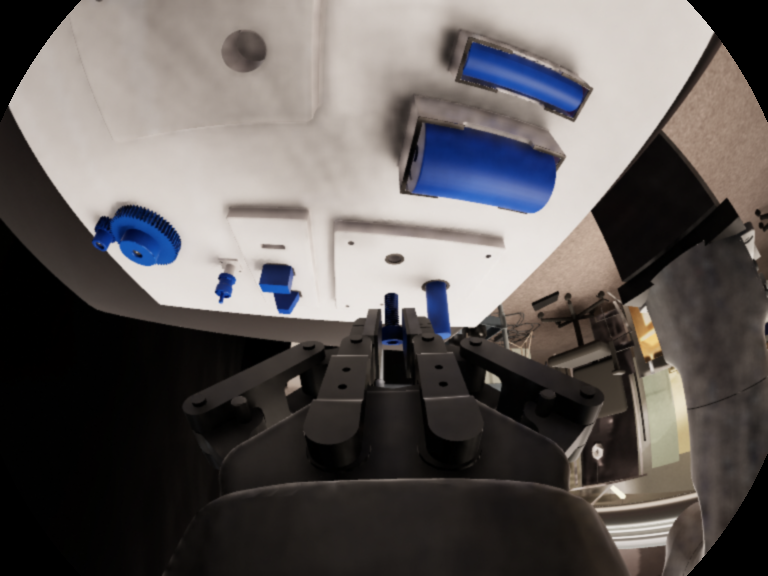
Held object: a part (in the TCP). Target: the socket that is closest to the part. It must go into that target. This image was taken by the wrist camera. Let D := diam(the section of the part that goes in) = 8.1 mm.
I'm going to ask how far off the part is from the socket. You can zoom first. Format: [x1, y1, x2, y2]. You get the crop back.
[310, 240, 470, 400]
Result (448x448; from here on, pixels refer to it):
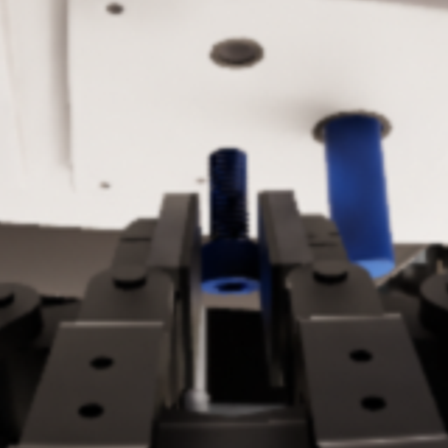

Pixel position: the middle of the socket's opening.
x=237, y=54

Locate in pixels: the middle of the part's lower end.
x=227, y=154

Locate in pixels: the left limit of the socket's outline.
x=218, y=54

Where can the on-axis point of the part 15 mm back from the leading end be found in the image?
x=229, y=222

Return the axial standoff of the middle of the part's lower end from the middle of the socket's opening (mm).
29.5

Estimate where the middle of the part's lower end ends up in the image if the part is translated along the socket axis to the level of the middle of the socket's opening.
x=226, y=38

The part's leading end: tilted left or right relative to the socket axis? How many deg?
1° left

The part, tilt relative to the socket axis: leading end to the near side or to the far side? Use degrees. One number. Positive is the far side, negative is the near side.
-3

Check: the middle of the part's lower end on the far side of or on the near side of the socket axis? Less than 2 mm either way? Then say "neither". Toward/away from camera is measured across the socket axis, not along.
Near side

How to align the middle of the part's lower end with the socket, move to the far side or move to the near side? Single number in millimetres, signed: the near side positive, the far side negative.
-6.1
